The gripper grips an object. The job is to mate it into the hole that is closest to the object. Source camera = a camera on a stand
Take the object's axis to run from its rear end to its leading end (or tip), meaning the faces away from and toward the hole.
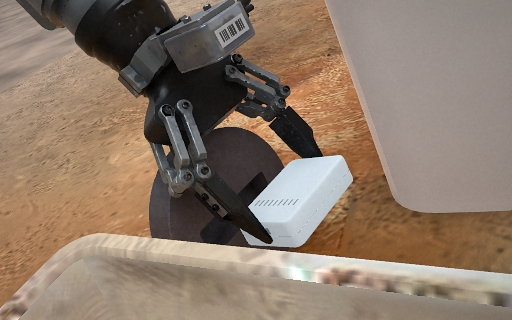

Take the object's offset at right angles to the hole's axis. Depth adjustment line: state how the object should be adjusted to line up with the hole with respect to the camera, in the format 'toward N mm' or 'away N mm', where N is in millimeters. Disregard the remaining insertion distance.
toward 10.3 mm
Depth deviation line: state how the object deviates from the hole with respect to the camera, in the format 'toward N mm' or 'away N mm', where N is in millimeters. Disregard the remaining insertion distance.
away 10.3 mm
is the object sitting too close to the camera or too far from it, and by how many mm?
too far from the camera, 10.3 mm
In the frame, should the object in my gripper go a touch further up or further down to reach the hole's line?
down
